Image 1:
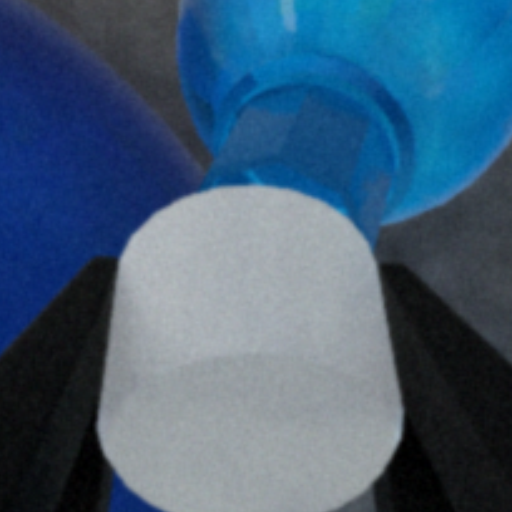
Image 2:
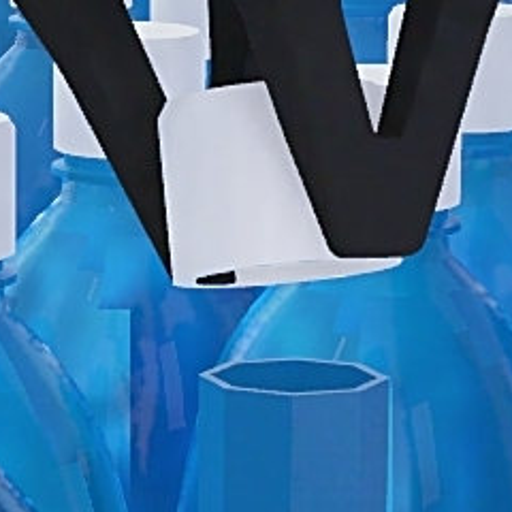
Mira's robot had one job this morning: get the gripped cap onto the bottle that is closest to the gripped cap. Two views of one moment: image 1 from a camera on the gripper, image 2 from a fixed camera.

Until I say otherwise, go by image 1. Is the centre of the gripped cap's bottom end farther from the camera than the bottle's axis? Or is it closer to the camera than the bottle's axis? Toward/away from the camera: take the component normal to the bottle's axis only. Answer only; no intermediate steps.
closer

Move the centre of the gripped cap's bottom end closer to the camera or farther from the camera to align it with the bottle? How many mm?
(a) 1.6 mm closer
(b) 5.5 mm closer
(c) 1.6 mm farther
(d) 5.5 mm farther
c

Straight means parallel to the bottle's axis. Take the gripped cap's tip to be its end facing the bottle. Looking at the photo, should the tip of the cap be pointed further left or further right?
It should be pointed further right.

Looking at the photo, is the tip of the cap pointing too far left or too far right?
It's pointing too far left.

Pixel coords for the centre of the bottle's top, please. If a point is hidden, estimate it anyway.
[276, 238]

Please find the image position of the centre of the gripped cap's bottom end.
[247, 290]

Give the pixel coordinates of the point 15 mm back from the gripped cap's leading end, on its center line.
[249, 384]

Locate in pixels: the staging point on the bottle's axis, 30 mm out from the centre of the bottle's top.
[211, 387]

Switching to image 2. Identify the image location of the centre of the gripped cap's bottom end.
[287, 273]

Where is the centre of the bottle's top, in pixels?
[294, 376]

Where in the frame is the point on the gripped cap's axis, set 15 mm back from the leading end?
[276, 161]

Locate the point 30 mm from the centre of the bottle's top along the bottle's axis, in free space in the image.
[297, 155]

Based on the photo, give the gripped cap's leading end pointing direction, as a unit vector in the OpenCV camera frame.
[0.10, 0.99, -0.04]

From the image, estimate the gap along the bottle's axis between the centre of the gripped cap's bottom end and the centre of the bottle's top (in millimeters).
14.3

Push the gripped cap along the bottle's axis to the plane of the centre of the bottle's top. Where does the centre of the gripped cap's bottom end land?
[285, 377]

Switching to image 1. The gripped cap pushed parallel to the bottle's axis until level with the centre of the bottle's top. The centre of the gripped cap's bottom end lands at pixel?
[274, 227]

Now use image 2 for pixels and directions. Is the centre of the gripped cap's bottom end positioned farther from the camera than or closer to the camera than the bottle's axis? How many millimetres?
1.4 mm closer

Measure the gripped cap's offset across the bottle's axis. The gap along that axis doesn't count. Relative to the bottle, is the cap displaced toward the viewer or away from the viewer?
Toward the viewer
